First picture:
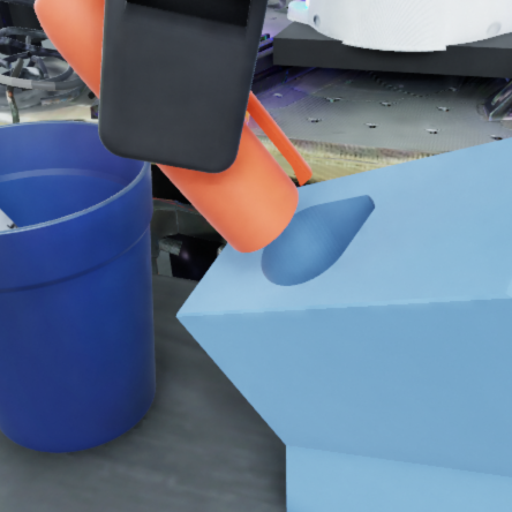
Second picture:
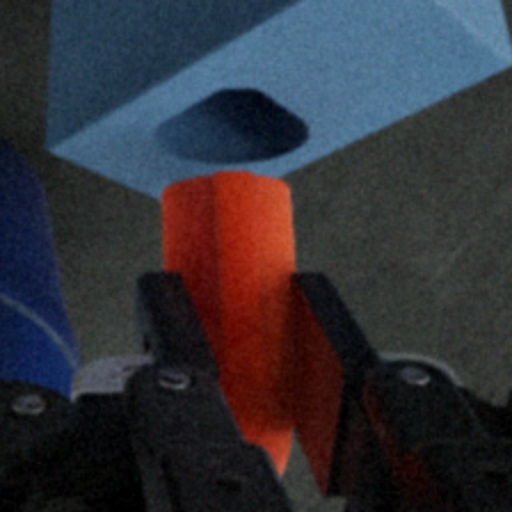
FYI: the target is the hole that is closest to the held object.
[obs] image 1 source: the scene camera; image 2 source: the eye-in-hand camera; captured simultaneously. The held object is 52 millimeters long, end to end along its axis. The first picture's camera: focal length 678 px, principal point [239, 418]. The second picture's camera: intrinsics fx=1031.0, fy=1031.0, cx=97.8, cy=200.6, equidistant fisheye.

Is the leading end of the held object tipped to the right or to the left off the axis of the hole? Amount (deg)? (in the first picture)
Right, 7°
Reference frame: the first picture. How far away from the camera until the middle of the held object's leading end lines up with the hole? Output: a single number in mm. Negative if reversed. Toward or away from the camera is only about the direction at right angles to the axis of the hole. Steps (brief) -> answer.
The first picture: leading end at [267, 213], hole at [309, 239]
The second picture: leading end at [225, 189], hole at [231, 132]
Let g be the gap along the axis, d the offset away from the first picture's camera, and s the offset to the right in the first picture
s ≈ -4.0 mm
In the first picture it looks 8.8 mm out along the axis: 0.89 g + 0.45 d + 0.01 s = 8.8
In the second picture it looks -1.7 mm across the axis (right is positive): -1.0 d + 0.03 s = -1.7
Solving: g = 9.1 mm, d = 1.6 mm
So: -1.6
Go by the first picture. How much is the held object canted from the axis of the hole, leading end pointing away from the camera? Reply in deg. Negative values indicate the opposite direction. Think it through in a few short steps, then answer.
If it were straight, the held object would be seen about 67° from end-on
It's seen about 67° from end-on
Its tail end leans 67 - 67 = 0°
So: 0
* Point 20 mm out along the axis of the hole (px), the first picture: [255, 155]
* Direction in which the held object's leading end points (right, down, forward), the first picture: [0.64, 0.54, 0.55]
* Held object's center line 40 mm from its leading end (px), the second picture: [236, 416]
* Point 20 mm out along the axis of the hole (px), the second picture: [237, 235]
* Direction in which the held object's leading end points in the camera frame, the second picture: [-0.01, -0.93, 0.36]
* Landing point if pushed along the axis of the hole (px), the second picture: [223, 144]
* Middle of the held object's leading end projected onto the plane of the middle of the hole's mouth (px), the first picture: [290, 248]
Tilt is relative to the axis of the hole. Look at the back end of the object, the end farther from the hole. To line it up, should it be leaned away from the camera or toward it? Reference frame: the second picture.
Toward it
